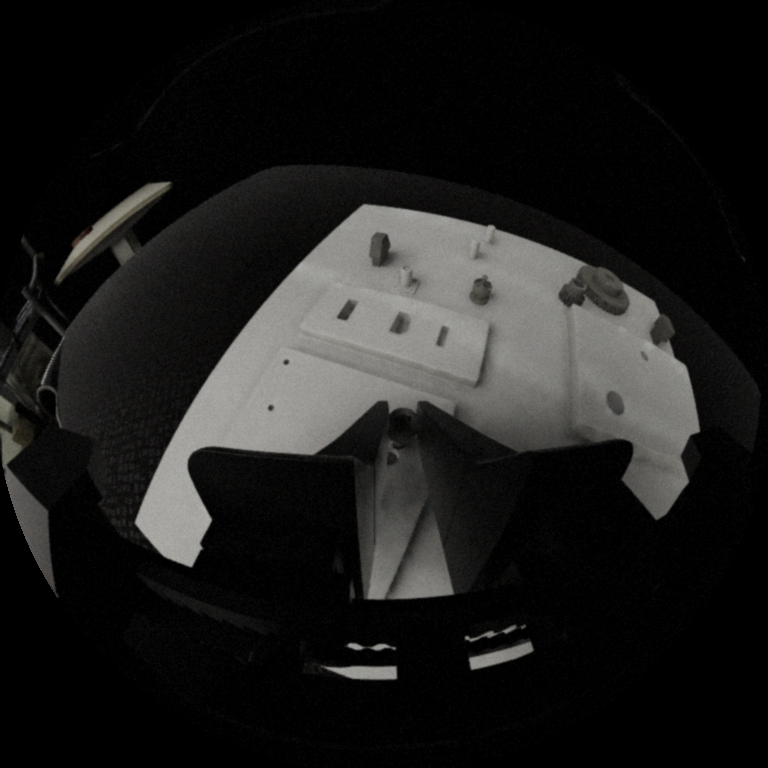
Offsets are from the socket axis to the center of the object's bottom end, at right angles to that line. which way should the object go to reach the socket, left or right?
left

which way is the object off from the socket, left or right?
right

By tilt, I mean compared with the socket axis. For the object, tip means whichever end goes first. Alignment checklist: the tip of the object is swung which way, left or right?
left

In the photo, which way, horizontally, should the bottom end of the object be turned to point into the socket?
Right

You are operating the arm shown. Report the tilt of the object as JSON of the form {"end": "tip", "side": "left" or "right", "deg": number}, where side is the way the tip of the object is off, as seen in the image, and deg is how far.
{"end": "tip", "side": "left", "deg": 3}

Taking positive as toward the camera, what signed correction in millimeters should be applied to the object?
+7.0 mm

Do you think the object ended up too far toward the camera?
No

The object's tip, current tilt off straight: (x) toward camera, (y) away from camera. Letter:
y
